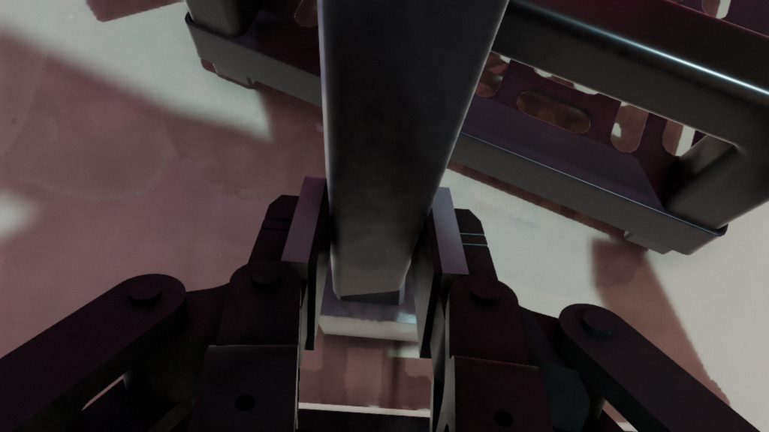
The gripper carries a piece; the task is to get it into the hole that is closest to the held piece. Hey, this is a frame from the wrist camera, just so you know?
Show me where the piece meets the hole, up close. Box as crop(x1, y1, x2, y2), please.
crop(240, 110, 480, 350)
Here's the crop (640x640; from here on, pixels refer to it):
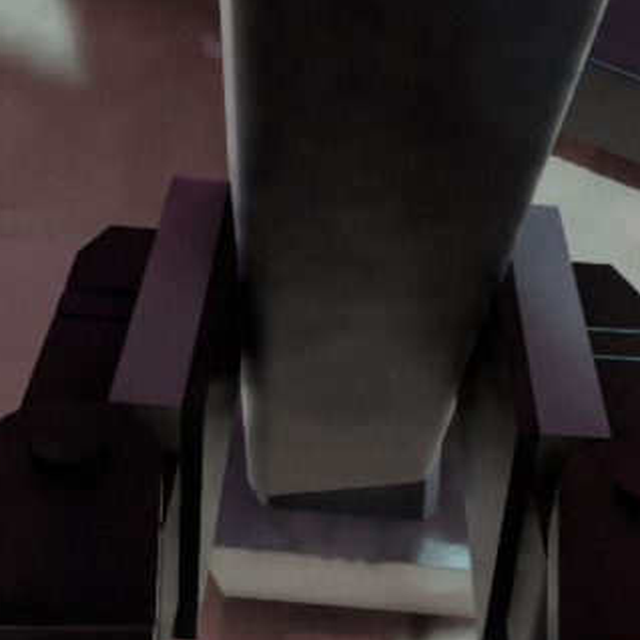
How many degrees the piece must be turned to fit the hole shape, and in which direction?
11° clockwise
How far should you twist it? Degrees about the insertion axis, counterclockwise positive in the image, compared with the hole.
-11
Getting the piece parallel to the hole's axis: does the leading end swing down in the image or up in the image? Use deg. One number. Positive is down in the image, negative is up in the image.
-4
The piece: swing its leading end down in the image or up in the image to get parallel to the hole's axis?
up
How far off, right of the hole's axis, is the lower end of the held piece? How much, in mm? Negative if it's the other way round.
-2.5
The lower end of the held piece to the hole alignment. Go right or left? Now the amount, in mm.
right, 2.5 mm
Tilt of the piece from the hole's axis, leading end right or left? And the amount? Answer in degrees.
left, 2°
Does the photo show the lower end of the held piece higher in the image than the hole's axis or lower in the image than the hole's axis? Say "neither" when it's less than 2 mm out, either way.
neither
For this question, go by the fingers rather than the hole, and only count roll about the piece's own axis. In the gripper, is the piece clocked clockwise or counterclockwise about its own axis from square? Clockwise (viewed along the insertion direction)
counterclockwise
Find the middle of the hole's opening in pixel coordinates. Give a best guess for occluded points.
(352, 425)
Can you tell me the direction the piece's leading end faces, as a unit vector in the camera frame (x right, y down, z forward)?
[-0.07, 0.38, 0.92]
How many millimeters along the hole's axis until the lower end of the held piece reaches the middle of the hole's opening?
Can't tell exactly when looking along the axis: about 0 to 16 mm. A side view would help.
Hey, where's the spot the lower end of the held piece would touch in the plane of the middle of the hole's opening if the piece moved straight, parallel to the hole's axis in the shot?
(332, 421)
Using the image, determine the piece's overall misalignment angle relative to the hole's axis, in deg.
5°
